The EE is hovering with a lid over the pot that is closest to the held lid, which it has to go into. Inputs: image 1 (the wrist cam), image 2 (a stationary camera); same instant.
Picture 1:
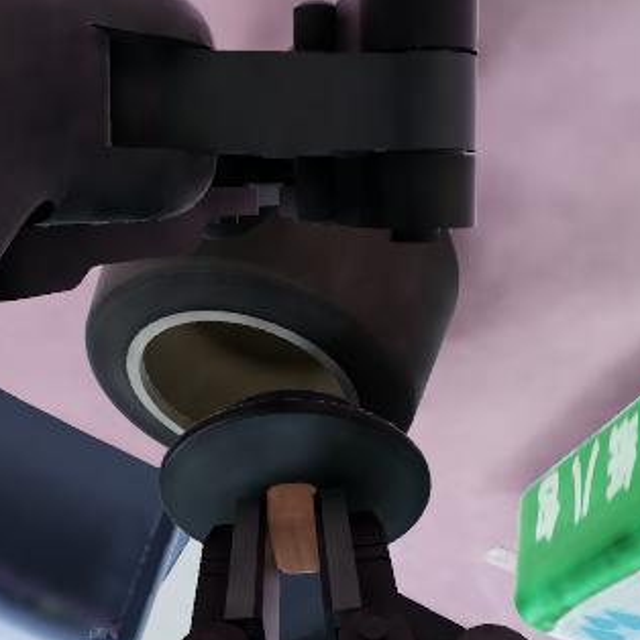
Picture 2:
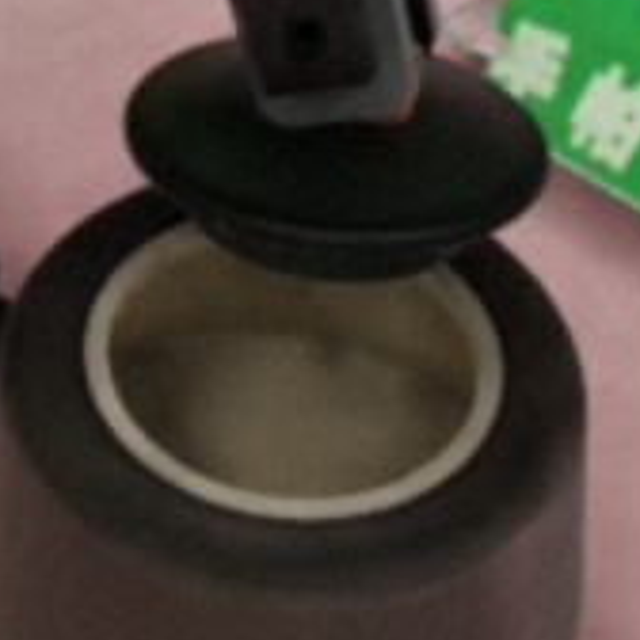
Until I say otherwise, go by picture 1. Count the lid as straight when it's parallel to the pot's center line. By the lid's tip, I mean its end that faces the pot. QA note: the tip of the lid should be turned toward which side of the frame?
Right
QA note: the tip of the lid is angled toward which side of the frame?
Left
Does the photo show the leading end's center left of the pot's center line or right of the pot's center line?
right
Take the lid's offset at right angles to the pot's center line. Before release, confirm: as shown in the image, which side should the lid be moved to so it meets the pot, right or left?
Left
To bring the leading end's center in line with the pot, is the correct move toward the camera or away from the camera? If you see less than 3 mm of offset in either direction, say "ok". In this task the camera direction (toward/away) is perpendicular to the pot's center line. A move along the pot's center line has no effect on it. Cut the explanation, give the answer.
away
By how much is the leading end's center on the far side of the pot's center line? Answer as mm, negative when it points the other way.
-5.6
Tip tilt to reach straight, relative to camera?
5° toward the camera.
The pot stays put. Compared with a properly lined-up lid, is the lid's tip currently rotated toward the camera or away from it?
The tip is rotated 5° away from the camera.
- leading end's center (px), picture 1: (294, 447)
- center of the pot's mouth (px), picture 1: (241, 394)
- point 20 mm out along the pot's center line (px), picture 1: (218, 461)
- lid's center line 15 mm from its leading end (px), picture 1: (294, 503)
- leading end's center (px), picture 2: (326, 204)
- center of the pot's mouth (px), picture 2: (293, 350)
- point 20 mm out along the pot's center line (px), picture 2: (303, 253)
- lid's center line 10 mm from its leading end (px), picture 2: (334, 144)
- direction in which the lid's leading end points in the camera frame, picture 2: [-0.06, 0.84, 0.54]
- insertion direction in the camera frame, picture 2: [-0.02, 0.71, 0.71]
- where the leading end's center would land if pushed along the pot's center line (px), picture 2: (318, 270)
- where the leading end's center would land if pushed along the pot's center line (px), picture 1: (306, 400)
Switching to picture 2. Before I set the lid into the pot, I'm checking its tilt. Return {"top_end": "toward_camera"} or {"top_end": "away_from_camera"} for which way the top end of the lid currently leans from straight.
{"top_end": "away_from_camera"}
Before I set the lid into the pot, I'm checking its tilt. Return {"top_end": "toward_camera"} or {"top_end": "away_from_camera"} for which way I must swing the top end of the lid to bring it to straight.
{"top_end": "toward_camera"}
